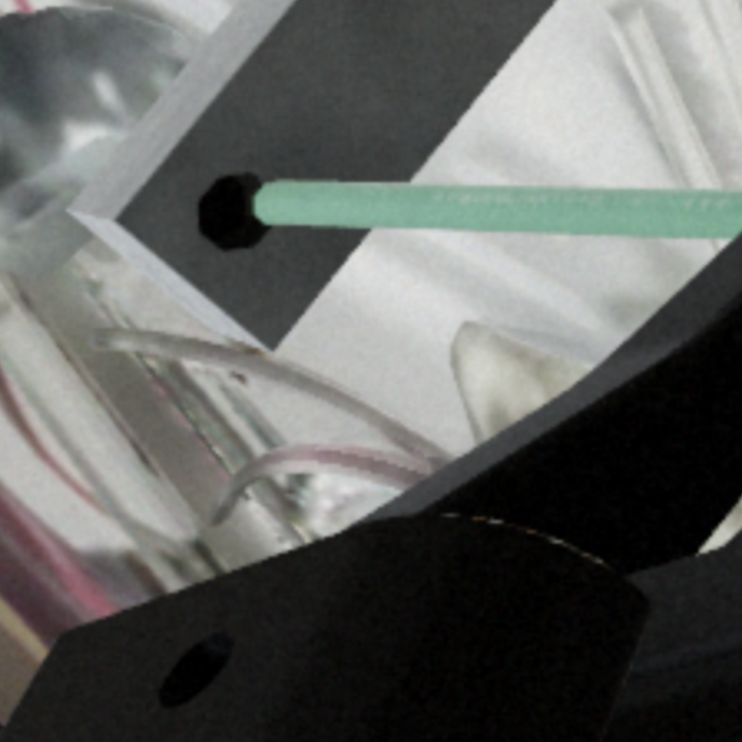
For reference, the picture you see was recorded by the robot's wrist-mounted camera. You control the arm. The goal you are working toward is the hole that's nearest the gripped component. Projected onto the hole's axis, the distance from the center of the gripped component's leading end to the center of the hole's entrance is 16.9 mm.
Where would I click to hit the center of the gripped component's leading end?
[273, 201]

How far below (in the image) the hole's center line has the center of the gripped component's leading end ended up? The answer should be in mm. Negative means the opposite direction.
-1.6

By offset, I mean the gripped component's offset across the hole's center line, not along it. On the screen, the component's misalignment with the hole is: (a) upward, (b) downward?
(a) upward

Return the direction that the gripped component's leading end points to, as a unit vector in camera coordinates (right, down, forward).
[-0.37, -0.02, 0.93]

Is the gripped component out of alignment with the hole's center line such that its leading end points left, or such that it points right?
left

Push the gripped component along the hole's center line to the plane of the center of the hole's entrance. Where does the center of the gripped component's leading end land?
[243, 197]

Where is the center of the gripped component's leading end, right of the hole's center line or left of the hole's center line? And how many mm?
0.7 mm right

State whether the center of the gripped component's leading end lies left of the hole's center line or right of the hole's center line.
right

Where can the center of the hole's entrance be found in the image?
[237, 210]

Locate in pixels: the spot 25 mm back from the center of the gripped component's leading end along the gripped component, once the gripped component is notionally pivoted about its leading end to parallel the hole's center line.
[324, 208]

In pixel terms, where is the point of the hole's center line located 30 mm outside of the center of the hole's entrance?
[292, 219]

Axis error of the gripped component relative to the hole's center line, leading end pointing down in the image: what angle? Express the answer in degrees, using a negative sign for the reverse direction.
1
